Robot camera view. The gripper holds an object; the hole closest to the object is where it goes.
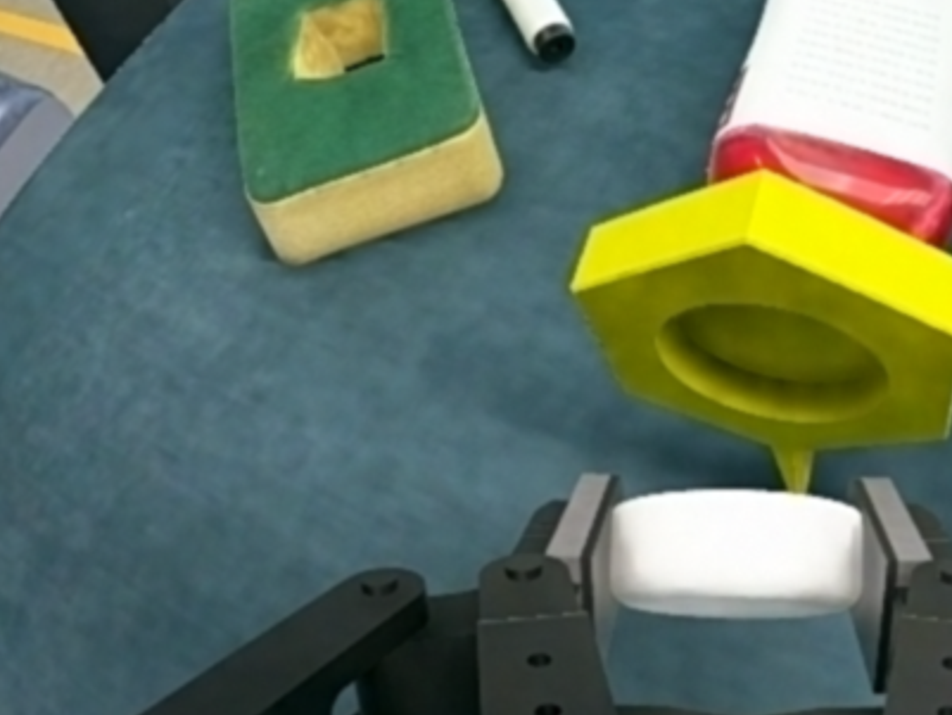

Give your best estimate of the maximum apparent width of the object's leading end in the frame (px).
250

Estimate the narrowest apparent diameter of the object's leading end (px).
50

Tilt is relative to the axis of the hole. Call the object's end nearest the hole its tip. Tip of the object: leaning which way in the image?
Left

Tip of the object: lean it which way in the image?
Right

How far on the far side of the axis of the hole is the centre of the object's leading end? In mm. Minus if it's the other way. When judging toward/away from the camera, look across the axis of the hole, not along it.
0.1

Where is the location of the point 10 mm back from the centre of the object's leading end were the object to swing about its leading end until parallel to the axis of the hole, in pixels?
x=723, y=575

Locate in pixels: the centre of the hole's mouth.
x=771, y=369

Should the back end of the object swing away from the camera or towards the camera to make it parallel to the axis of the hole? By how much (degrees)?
5° towards

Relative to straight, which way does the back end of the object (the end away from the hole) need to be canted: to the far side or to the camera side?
Camera side

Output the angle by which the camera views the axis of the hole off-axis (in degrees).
63

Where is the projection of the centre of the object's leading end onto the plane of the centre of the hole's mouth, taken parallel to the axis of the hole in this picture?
x=771, y=369

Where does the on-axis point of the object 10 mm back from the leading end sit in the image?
x=736, y=578

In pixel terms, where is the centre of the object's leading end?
x=737, y=518
